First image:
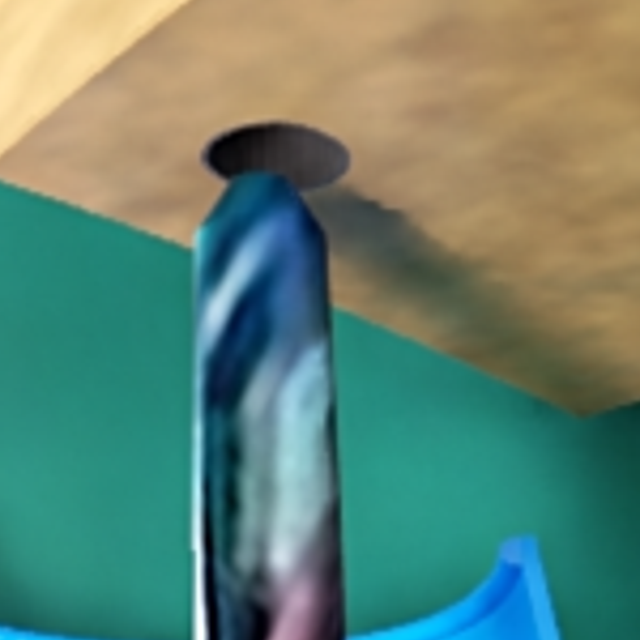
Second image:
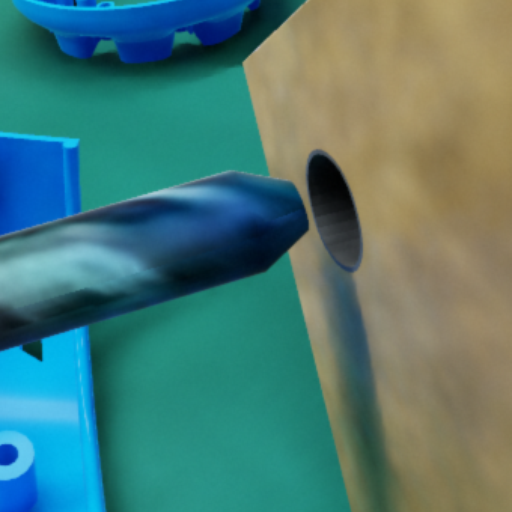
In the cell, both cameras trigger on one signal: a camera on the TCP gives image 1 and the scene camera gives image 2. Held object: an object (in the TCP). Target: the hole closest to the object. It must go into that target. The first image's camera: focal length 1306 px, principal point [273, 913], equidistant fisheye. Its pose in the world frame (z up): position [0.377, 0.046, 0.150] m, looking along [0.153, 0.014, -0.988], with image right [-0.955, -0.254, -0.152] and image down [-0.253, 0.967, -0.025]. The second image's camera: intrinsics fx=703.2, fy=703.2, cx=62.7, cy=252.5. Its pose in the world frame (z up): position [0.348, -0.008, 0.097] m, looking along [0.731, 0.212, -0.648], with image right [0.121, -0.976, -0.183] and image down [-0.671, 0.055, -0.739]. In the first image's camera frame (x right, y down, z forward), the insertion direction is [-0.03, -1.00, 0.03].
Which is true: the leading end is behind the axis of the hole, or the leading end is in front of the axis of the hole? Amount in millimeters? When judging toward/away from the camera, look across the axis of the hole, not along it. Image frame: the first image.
0 mm
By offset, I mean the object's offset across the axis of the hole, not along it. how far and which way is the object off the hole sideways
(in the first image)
1 mm left
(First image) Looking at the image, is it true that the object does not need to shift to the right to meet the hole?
No
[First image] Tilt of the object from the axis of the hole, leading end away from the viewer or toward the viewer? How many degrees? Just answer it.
toward, 4 degrees
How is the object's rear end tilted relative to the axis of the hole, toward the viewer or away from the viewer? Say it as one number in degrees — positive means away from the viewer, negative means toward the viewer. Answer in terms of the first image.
4
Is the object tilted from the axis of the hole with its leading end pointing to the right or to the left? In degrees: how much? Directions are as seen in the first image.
0 degrees
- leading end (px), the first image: [260, 183]
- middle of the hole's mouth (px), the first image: [276, 158]
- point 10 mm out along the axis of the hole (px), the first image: [279, 245]
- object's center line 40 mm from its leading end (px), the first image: [270, 592]
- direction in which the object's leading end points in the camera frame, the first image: [-0.02, -1.00, -0.04]
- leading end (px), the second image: [299, 205]
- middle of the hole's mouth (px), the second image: [332, 210]
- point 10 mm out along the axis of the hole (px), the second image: [243, 232]
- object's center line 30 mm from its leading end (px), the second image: [39, 282]
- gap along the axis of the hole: 3 mm
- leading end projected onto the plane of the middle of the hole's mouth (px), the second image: [326, 198]
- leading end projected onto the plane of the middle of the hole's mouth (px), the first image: [260, 156]
